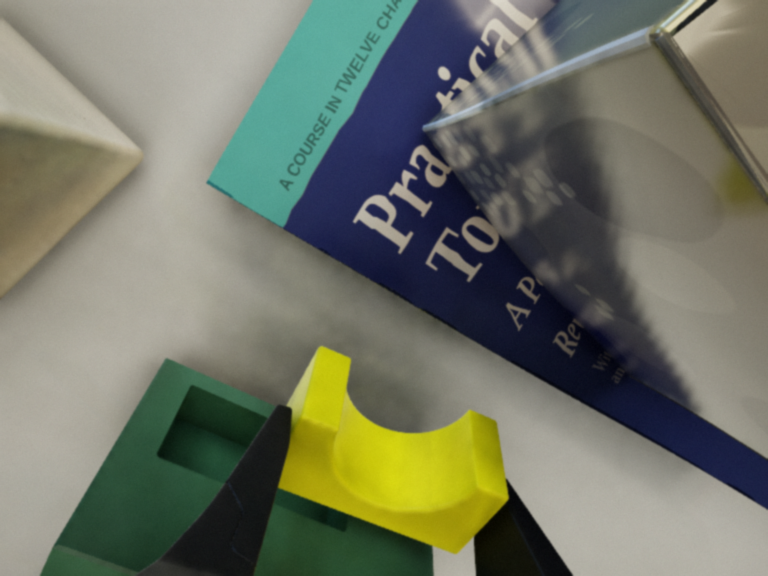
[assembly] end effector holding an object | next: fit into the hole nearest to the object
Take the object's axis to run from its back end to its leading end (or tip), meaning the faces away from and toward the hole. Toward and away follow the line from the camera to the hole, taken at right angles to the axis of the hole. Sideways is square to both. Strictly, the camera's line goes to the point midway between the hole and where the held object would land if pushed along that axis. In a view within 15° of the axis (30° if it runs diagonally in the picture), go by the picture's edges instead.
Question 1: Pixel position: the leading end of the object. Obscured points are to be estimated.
(367, 479)
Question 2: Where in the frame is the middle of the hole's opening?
(265, 455)
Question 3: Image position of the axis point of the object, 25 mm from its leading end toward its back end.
(405, 425)
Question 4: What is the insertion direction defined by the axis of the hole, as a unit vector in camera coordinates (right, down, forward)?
[-0.50, 0.74, 0.45]
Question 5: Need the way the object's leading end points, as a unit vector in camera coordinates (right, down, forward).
[-0.44, 0.76, 0.48]
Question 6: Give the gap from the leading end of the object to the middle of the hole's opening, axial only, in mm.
19.6 mm
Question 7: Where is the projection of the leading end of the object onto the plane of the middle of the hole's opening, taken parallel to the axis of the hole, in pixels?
(336, 516)
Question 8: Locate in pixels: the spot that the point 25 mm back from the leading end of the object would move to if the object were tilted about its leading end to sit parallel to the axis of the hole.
(410, 426)
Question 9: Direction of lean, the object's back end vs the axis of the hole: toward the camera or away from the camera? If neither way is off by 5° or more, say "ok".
ok
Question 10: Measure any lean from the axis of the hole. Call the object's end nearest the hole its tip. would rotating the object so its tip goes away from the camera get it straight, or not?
no
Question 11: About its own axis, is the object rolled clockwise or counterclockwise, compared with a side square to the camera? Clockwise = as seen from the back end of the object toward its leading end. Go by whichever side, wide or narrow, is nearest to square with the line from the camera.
counterclockwise
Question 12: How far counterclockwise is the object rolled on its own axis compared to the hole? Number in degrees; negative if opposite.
-1
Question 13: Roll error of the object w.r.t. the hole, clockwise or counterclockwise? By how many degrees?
clockwise, 1°
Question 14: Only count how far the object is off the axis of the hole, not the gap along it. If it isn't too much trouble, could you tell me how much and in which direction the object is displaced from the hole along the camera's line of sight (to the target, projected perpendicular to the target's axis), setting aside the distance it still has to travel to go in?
1.2 mm toward the camera
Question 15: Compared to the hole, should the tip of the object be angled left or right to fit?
Left.
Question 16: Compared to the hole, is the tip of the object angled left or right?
Right.
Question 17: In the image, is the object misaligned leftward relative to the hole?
No
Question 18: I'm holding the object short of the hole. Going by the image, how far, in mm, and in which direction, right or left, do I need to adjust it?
29.3 mm, left
